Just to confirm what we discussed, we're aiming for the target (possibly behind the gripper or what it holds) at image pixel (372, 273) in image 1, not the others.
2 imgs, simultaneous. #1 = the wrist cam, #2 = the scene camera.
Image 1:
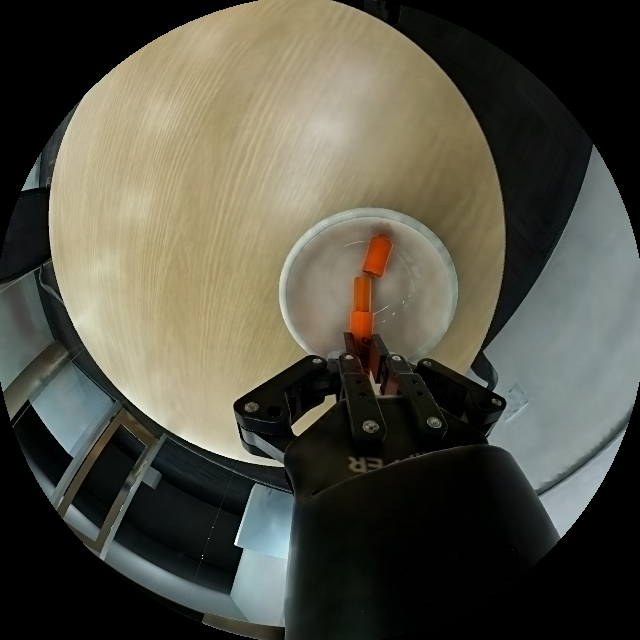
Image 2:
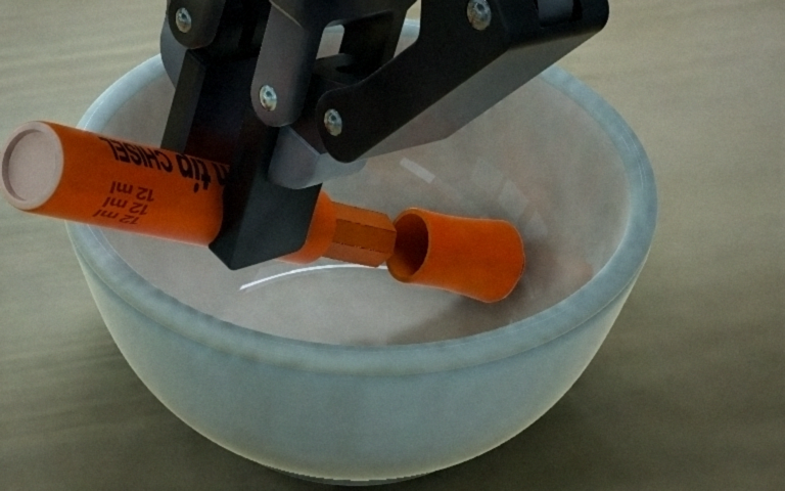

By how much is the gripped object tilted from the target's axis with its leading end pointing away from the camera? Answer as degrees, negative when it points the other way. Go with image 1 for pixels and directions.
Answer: 6
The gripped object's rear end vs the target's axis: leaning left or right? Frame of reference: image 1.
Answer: Right
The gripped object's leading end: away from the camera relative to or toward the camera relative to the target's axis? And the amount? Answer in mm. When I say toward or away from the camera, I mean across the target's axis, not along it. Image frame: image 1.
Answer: 2.0 mm away
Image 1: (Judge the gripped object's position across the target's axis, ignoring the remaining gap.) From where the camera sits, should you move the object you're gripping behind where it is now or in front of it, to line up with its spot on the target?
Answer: In front
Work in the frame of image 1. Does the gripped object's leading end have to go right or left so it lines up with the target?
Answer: Right
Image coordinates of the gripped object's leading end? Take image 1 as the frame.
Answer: [362, 278]
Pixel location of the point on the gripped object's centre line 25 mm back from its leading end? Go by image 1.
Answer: [362, 310]
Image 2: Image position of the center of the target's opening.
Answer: [407, 245]
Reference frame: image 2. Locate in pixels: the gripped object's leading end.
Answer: [373, 239]
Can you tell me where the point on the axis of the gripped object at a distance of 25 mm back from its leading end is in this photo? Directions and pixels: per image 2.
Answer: [308, 225]
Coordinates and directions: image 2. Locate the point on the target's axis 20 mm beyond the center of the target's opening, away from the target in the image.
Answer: [339, 232]
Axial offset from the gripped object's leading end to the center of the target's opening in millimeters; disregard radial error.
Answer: 5.6 mm
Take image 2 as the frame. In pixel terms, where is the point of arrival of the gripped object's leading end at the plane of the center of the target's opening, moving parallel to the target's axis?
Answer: [391, 243]
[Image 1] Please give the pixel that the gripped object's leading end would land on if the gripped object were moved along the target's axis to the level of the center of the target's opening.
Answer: [365, 271]
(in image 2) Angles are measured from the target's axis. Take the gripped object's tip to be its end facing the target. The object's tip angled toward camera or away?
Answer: away
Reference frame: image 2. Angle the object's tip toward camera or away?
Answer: toward
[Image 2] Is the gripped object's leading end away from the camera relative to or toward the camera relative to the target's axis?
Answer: Away
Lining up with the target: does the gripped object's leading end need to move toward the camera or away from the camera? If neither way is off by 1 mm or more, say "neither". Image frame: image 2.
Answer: Toward
